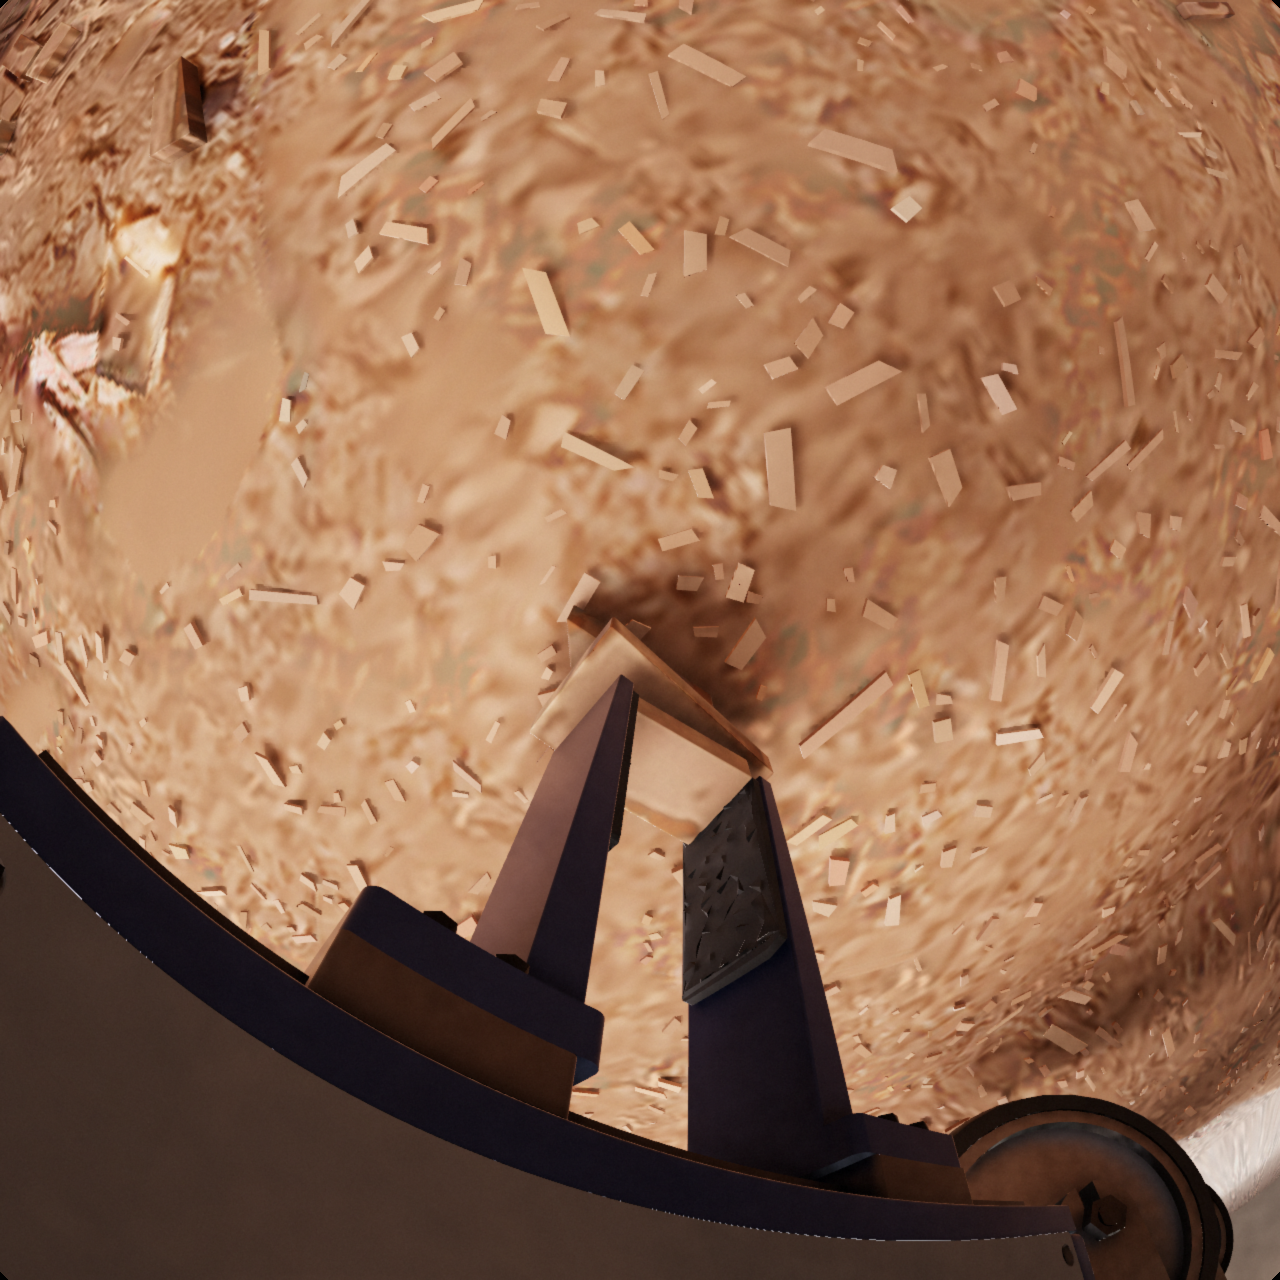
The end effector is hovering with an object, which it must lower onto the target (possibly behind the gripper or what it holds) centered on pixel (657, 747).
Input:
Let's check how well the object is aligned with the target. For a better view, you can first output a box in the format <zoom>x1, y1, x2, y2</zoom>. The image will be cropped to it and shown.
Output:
<zoom>320, 470, 820, 970</zoom>
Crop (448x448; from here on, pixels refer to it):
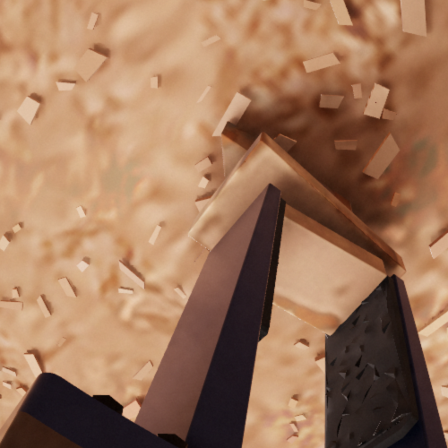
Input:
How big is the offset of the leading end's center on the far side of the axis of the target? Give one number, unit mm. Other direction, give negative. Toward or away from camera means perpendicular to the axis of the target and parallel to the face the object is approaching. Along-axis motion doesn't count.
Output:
+2.6
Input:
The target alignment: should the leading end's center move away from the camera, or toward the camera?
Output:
toward
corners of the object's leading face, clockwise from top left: [280, 195], [383, 260], [330, 320], [230, 262]
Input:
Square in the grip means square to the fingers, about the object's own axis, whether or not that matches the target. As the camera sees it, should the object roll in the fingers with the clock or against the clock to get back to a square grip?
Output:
with the clock
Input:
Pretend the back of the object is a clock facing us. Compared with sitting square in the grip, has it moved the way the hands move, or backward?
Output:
It has moved backward, 3.8°.
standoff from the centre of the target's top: 2.9 mm
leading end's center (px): [307, 262]
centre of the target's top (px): [302, 248]
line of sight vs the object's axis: 28.9 degrees
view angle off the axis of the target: 27.6 degrees
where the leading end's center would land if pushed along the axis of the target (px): [307, 256]
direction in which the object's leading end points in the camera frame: [0.01, -0.30, 0.95]
